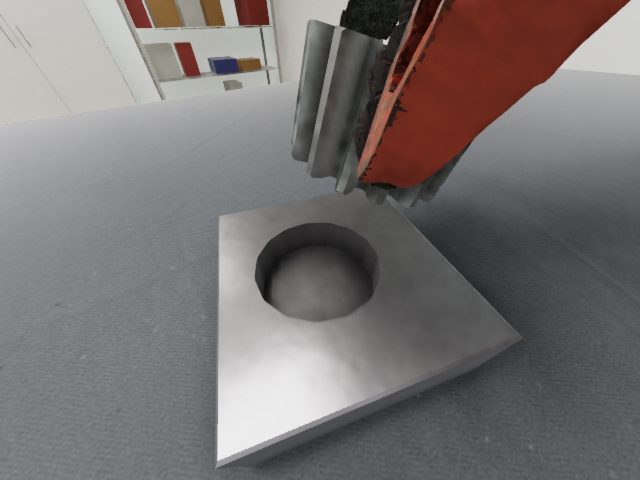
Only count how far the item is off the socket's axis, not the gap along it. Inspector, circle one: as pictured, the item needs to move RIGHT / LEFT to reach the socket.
Left
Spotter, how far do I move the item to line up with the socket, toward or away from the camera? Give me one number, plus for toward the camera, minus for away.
+8.9 mm
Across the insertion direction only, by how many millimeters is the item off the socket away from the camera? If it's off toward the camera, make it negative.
+8.9 mm
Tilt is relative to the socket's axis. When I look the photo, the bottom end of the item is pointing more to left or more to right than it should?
left
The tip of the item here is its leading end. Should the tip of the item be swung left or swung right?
It should be swung right.
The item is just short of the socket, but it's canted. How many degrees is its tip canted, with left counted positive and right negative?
+14.1°
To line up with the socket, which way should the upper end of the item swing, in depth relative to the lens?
Toward the lens
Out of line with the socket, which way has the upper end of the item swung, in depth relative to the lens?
Away from the lens
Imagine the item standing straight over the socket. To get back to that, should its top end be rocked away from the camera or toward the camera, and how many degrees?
Toward the camera, 2.1 degrees.
